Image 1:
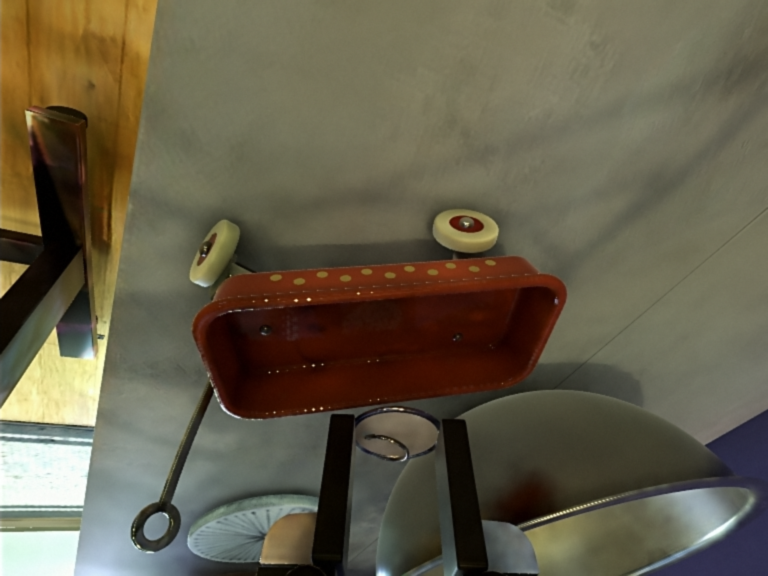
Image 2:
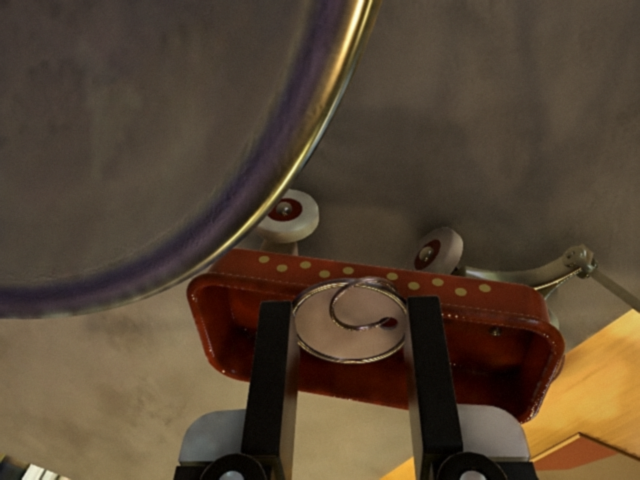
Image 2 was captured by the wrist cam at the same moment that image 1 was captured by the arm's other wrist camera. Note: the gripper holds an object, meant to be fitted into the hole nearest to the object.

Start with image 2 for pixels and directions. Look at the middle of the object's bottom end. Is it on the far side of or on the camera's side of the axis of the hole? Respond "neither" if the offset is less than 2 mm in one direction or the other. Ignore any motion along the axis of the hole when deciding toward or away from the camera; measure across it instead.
camera's side
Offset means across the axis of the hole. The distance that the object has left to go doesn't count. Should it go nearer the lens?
No
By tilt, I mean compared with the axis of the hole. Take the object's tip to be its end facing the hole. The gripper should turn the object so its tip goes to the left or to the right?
So the tip goes to the right.
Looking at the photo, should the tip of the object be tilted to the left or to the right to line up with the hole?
To the right.
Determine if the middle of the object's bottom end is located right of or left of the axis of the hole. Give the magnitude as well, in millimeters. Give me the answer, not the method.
left, 4.3 mm
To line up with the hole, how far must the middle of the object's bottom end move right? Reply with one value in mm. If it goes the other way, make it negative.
+4.3
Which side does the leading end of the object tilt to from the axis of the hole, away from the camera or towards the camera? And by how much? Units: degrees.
away, 2 degrees
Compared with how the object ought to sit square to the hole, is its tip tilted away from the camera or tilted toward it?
Away from the camera
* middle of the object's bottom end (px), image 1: x=393, y=429
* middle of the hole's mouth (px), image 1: x=391, y=355
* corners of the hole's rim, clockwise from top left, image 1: x=195, y=315, x=567, y=284, x=522, y=383, x=235, y=419
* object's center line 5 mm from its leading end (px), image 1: x=393, y=444
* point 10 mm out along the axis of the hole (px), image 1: x=398, y=384
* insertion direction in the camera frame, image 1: [-0.17, -0.63, 0.75]
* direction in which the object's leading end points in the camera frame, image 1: [0.02, -0.64, 0.76]
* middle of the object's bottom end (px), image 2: x=353, y=316
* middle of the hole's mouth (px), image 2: x=361, y=357
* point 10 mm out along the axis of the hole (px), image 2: x=355, y=388
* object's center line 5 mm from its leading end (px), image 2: x=353, y=333
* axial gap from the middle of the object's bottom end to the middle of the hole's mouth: 7.7 mm
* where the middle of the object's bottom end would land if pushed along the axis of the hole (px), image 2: x=359, y=293
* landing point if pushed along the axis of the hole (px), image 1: x=389, y=408
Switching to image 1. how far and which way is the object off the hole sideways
4.3 mm left
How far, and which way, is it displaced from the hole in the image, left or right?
4.3 mm left
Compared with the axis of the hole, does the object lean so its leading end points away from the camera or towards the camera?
away
